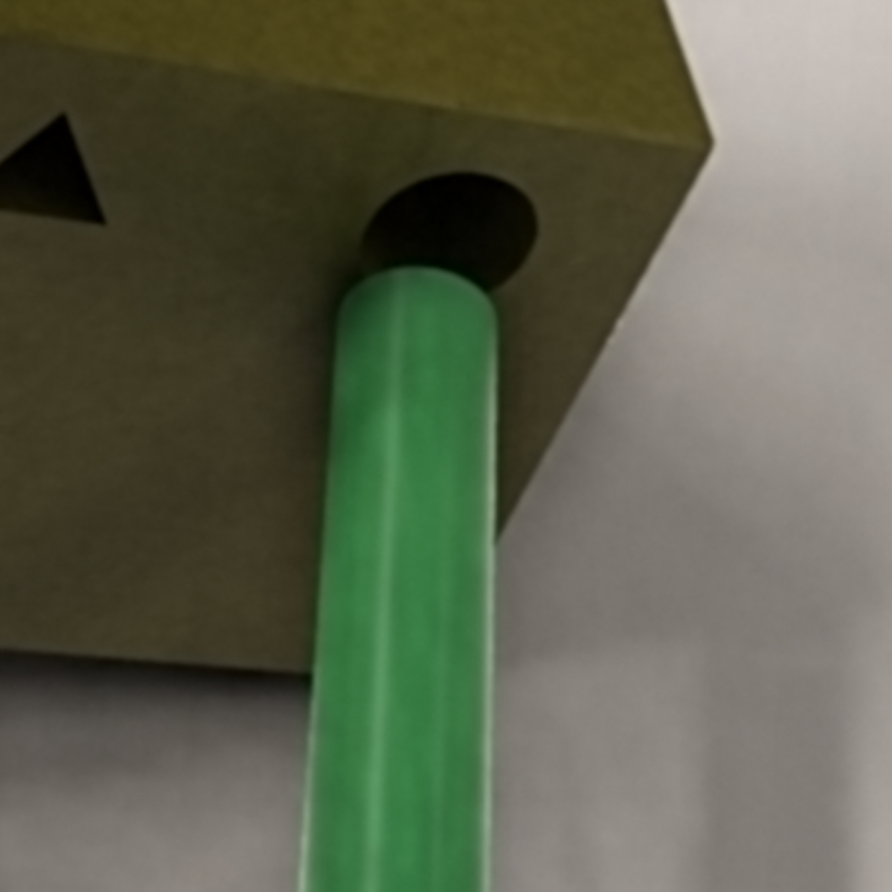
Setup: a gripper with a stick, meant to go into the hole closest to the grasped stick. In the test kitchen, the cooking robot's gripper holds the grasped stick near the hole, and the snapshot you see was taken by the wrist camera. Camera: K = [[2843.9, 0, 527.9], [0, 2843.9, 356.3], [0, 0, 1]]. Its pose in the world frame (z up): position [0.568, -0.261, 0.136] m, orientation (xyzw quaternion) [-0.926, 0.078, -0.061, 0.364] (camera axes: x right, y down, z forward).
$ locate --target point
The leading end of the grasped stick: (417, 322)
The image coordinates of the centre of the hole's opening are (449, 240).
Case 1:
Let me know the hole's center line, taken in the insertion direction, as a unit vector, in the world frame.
[0.00, 1.00, 0.00]
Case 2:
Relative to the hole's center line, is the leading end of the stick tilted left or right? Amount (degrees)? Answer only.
right, 11°
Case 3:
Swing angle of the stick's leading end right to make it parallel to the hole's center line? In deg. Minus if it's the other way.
-11
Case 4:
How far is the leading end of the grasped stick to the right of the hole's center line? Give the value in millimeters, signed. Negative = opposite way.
-2.5
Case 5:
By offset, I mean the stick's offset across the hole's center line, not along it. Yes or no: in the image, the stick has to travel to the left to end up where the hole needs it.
No
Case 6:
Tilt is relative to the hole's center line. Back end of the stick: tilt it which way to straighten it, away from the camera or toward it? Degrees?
Away from the camera, 2°
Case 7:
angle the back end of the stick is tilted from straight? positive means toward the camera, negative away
+2°
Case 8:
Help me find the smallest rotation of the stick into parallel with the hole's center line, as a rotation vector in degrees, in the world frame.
[-1, 0, 11]
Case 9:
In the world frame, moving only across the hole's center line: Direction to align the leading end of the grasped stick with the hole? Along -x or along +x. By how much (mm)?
+x, 1.6 mm
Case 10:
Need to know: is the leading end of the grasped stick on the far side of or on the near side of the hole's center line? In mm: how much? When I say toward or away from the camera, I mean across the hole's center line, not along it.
far side, 4.3 mm
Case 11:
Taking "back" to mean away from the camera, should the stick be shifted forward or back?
forward
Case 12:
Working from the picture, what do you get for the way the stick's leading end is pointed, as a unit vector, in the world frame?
[0.20, 0.98, 0.01]
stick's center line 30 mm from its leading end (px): (393, 825)
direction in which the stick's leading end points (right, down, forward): [0.01, -0.74, 0.68]
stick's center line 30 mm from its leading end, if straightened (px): (529, 815)
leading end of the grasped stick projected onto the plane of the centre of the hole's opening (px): (414, 308)
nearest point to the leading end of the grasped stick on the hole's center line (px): (452, 254)
